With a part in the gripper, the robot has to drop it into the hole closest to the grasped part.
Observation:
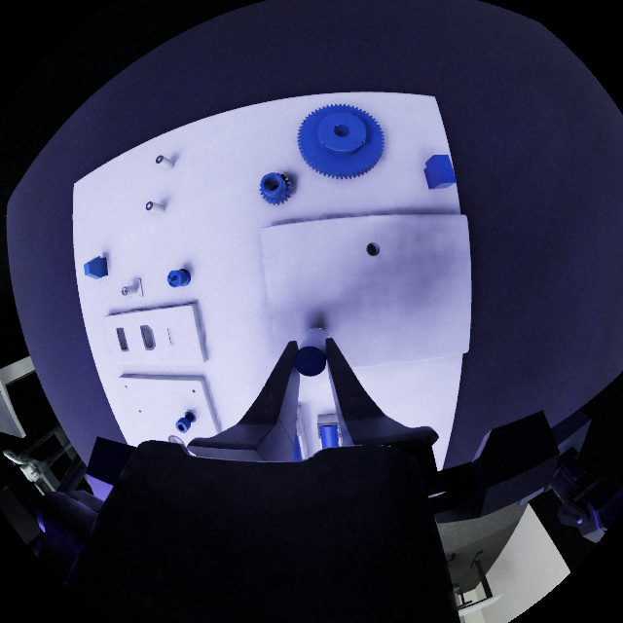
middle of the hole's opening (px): x=316, y=339
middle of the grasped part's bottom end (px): x=316, y=339
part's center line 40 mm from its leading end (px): x=311, y=356
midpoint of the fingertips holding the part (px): x=309, y=345
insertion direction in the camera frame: [0.06, -0.21, 0.98]
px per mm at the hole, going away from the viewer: 1.4
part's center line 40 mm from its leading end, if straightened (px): x=313, y=362
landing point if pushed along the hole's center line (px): x=316, y=337
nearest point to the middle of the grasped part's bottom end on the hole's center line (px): x=316, y=341
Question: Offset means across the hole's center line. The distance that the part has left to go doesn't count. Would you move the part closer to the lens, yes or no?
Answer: No
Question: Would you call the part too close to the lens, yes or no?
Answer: Yes
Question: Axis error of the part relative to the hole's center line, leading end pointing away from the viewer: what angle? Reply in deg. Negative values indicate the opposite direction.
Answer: 5
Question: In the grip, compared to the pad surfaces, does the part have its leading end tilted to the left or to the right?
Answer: right
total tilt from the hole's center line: 5°
